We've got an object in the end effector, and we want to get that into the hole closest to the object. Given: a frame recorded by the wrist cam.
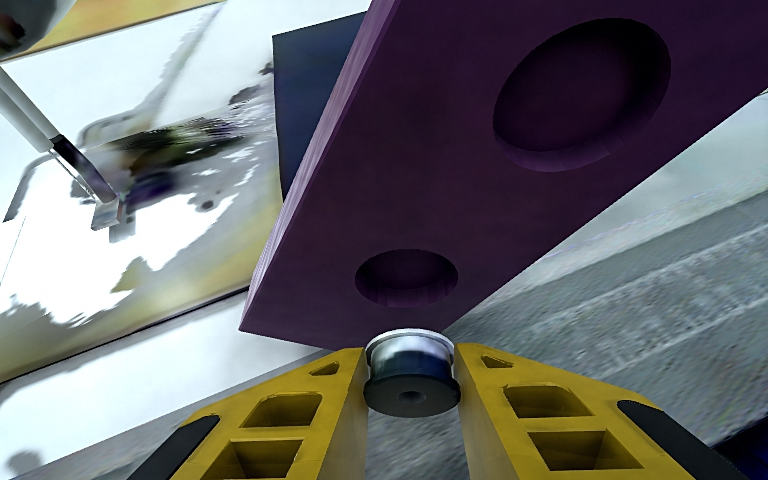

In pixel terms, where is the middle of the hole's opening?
x=406, y=281
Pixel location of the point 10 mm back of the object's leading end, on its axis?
x=411, y=394
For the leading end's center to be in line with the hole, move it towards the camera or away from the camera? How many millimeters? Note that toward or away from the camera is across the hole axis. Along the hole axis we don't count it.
towards, 3 mm
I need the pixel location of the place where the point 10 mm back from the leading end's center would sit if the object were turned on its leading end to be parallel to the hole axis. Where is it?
x=412, y=396
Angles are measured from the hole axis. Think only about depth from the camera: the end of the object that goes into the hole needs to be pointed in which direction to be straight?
Toward the camera
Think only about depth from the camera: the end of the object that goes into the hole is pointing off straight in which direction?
Away from the camera
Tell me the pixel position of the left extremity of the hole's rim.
x=354, y=283
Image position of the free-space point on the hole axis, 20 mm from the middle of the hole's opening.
x=409, y=351
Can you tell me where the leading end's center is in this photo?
x=410, y=354
